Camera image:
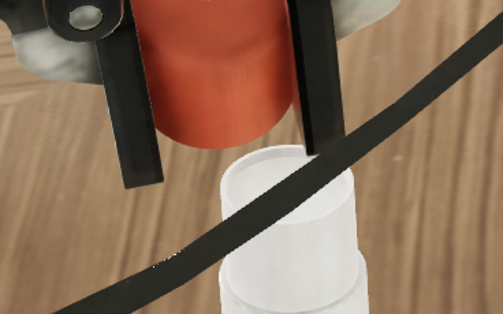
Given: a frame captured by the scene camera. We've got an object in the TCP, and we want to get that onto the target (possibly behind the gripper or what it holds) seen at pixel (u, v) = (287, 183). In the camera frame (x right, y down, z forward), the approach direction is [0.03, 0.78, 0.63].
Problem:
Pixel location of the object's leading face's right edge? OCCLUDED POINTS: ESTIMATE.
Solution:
(296, 74)
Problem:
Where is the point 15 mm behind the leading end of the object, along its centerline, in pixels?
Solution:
(210, 31)
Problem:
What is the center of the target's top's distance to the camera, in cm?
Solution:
55.6 cm
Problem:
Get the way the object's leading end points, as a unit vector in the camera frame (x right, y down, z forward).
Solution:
[0.00, 0.45, 0.89]
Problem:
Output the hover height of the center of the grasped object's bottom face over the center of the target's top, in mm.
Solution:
28
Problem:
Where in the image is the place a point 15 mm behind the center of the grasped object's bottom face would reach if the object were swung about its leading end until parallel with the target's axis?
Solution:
(209, 3)
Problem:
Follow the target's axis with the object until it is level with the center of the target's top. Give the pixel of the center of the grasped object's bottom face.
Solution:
(226, 214)
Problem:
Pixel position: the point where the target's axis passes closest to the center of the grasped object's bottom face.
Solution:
(277, 49)
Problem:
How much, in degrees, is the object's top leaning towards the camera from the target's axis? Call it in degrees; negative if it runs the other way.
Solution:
24.1
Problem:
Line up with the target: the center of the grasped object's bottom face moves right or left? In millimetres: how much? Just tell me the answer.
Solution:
11 mm right
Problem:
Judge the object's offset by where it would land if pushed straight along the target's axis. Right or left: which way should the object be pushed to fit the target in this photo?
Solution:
It should be pushed to the right.
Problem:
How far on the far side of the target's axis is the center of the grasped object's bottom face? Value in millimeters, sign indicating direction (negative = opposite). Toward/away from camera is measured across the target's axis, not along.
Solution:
-8
